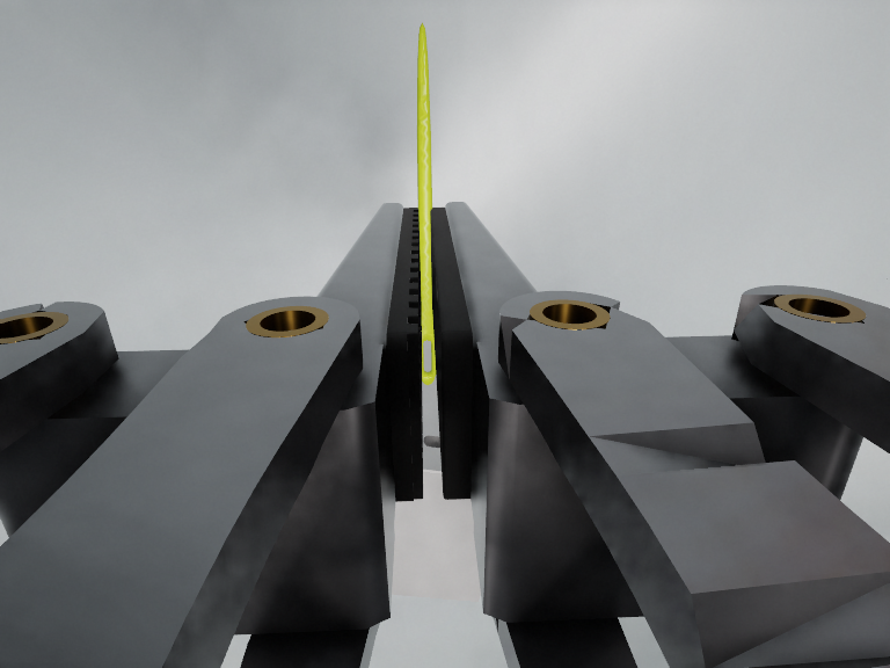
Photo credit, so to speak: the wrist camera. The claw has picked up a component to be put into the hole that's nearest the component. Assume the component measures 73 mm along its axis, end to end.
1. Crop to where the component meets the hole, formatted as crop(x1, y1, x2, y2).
crop(310, 270, 560, 520)
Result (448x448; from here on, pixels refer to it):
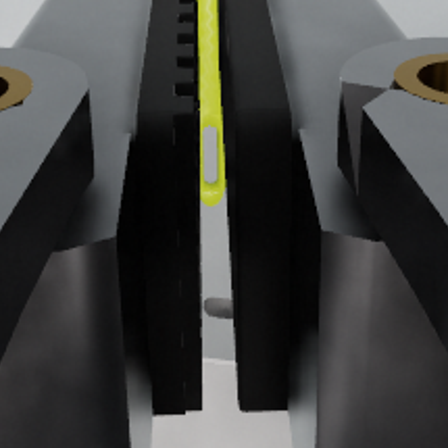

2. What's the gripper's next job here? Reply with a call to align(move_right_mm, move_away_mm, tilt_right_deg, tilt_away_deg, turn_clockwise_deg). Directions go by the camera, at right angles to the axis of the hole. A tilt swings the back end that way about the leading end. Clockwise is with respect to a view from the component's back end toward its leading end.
align(4.8, 3.8, 11, 1, 0)
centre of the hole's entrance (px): [224, 308]
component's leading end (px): [211, 204]
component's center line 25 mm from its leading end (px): [208, 26]
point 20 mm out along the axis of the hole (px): [251, 191]
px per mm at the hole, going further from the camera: 4.5
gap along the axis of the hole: 19.0 mm
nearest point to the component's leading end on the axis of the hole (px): [250, 197]
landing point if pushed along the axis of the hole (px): [186, 317]
